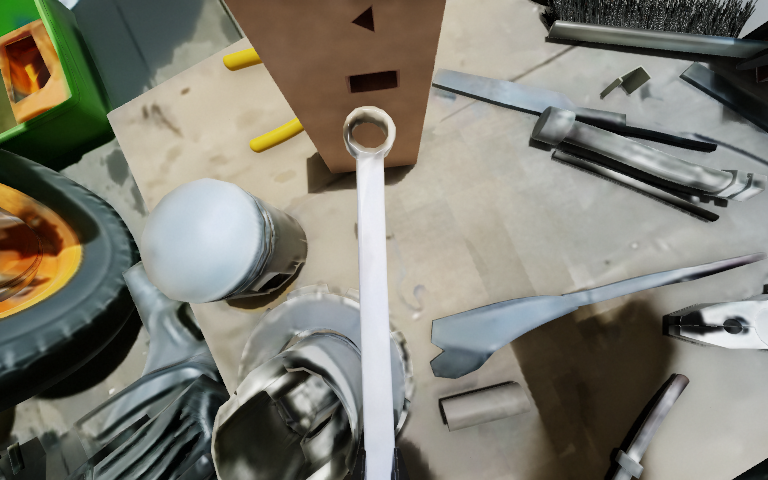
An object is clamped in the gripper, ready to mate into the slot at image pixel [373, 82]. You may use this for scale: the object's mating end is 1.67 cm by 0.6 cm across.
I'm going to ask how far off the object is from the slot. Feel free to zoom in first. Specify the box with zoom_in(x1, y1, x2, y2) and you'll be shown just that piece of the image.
zoom_in(150, 0, 540, 390)
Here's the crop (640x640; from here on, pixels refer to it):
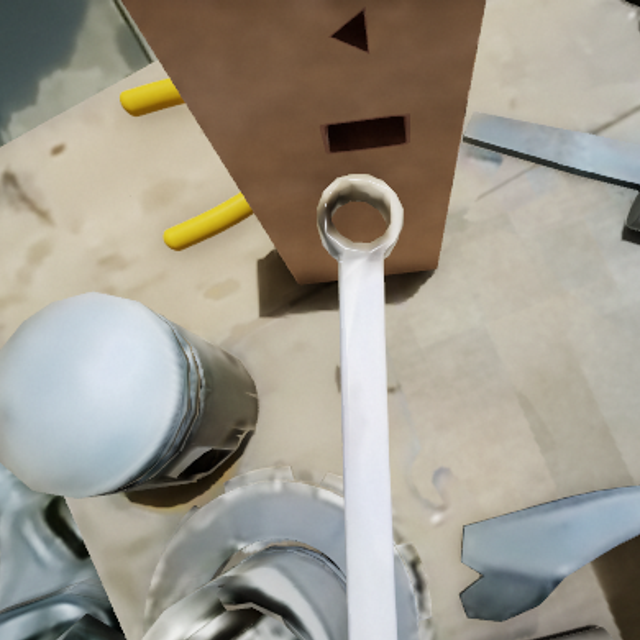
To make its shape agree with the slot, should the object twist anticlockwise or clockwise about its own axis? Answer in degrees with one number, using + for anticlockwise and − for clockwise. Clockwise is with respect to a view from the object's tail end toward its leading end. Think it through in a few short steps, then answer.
Across its leading end, its midline runs from x=334, y=180 to x=383, y=183
Matched to the slot, that would run from x=334, y=183 to x=384, y=180
So it's rolled about 11° clockwise
=> 11
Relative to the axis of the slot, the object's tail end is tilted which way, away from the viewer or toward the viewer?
Away
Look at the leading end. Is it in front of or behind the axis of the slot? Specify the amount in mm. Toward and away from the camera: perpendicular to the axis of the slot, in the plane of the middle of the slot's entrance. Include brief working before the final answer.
Leading end at x=359, y=182, slot at x=366, y=134
Gap along the axis ≈ 22.5 mm
Pushed straight in, it lands at x=349, y=84
Its miss has a component of 51.7 px toward the viewer
Scale that way ≈ 3.77 px/mm
Offset = 51.7 / 3.77 = 13.7 mm
=> In front, 13.7 mm
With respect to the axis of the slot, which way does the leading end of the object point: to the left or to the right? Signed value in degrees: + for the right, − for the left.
4
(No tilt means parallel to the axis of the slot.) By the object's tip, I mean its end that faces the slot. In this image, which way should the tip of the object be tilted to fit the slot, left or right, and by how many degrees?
Left, 4 degrees
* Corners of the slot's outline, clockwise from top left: x=323, y=125, x=406, y=114, x=406, y=143, x=330, y=153
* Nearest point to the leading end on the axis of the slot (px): x=375, y=220
